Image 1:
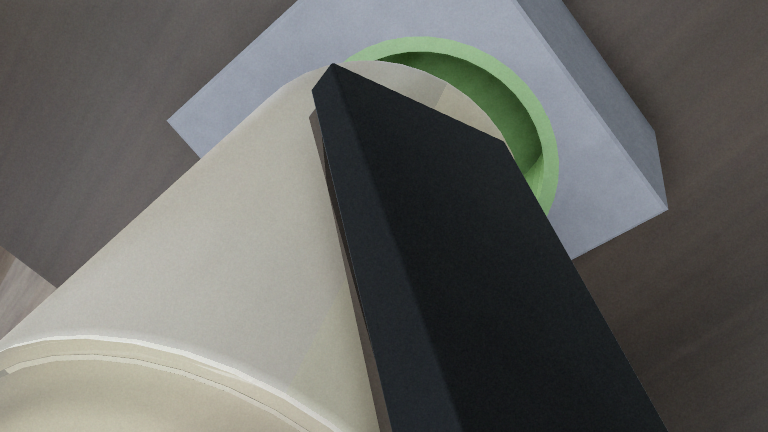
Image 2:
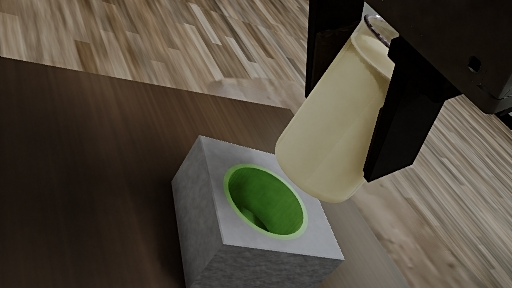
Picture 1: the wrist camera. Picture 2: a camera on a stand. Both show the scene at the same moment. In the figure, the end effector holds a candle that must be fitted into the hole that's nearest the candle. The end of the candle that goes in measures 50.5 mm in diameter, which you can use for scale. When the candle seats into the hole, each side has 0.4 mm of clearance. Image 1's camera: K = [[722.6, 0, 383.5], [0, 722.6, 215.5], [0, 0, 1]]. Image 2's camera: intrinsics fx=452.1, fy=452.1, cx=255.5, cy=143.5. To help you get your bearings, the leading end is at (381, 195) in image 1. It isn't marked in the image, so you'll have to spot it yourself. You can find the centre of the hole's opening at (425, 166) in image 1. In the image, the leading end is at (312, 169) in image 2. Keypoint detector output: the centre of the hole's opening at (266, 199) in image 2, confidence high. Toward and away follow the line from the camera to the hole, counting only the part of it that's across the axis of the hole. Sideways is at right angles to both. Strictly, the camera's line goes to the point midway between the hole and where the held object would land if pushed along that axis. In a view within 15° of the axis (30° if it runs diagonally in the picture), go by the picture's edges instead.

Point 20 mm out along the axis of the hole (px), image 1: (404, 207)
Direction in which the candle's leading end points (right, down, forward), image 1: [0.24, -0.48, 0.84]
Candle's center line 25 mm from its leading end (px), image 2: (338, 137)
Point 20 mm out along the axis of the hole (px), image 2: (284, 176)
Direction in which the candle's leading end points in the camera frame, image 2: [-0.48, 0.71, 0.52]
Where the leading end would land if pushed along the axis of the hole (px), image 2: (280, 208)
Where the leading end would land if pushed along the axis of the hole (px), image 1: (421, 124)

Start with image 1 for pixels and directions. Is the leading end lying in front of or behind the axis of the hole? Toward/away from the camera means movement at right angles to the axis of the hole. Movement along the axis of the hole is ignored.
In front

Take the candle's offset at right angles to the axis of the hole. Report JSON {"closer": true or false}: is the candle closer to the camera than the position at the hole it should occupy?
{"closer": true}

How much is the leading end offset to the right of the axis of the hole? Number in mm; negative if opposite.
-4.9

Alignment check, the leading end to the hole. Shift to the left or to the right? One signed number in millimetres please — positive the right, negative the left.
4.9

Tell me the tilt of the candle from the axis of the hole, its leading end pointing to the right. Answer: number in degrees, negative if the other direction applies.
-1

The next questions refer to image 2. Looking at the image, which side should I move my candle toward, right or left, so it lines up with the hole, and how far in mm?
Left, 9.7 mm

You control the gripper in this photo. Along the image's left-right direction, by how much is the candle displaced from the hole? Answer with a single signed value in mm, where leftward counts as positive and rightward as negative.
-9.7 mm
